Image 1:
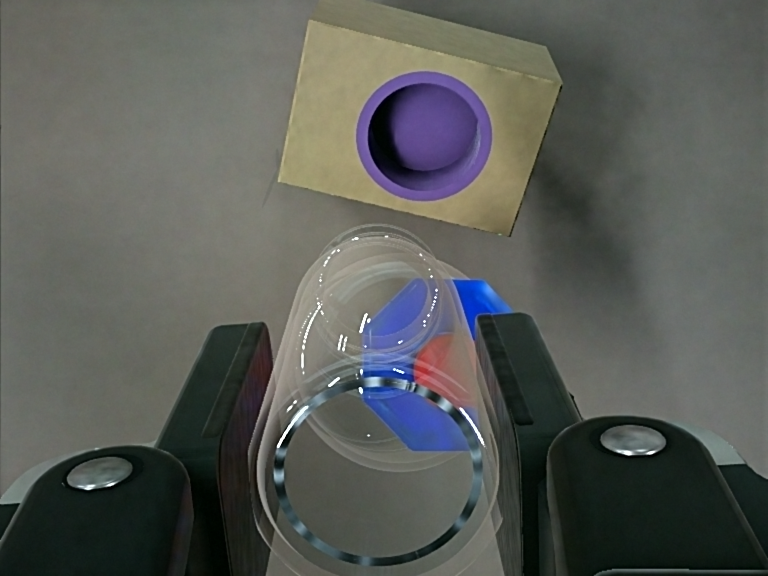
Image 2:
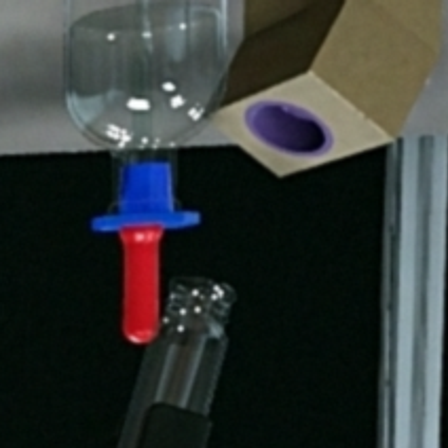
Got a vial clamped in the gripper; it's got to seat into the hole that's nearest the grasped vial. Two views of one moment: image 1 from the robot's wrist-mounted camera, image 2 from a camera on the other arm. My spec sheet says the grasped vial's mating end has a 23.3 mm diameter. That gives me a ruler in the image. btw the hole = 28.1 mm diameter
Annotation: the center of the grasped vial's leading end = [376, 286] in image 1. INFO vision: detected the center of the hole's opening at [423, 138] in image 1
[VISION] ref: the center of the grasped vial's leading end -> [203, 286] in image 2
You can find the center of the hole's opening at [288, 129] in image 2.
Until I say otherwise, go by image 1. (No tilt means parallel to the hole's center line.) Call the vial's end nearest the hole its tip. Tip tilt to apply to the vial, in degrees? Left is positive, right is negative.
-2°
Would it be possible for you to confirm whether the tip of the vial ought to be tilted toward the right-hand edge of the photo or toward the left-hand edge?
It ought to be tilted toward the right-hand edge.
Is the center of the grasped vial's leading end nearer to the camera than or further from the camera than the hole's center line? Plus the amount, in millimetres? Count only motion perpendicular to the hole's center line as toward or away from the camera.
2.4 mm further
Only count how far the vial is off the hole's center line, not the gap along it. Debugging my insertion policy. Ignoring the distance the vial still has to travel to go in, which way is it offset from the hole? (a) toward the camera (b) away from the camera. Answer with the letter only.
b
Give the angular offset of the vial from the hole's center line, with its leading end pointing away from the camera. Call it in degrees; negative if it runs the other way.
13
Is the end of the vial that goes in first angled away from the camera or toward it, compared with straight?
away
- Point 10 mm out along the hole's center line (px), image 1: [423, 152]
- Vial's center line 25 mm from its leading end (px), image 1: [377, 331]
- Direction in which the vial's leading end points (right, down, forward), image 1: [-0.01, -0.27, 0.96]
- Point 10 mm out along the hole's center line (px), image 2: [276, 151]
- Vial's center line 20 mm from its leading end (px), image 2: [188, 339]
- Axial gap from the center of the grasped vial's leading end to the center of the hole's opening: 72.6 mm
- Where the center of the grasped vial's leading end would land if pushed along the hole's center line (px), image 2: [293, 118]
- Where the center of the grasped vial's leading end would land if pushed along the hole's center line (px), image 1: [392, 146]
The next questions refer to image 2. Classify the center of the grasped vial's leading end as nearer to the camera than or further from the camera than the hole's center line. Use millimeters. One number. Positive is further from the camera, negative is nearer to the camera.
-8.1
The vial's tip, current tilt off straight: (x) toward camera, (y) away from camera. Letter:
x
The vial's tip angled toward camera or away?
toward
